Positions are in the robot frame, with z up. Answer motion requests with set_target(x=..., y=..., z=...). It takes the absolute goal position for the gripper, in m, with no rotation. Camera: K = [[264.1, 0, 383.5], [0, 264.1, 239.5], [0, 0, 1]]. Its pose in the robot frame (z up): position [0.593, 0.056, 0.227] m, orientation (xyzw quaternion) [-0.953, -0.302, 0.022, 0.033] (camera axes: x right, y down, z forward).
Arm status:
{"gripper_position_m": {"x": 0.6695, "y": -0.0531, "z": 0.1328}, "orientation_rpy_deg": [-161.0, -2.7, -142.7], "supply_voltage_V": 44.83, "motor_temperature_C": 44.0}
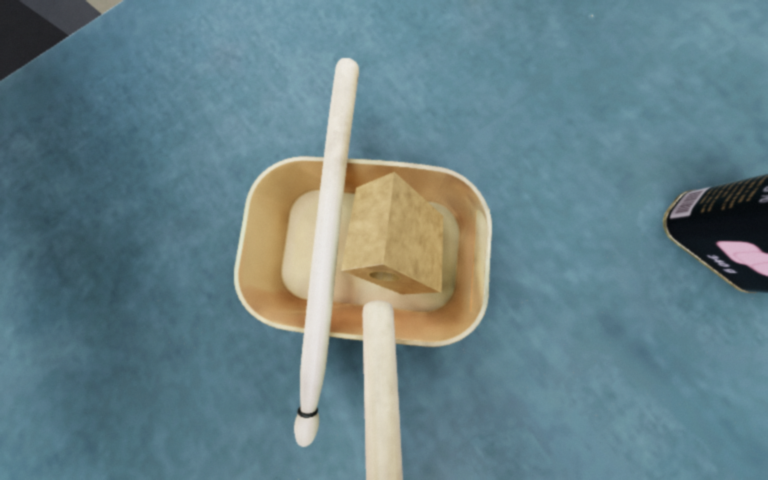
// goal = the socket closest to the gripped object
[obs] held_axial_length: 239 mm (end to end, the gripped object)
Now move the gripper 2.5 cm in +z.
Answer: set_target(x=0.6695, y=-0.0531, z=0.1578)
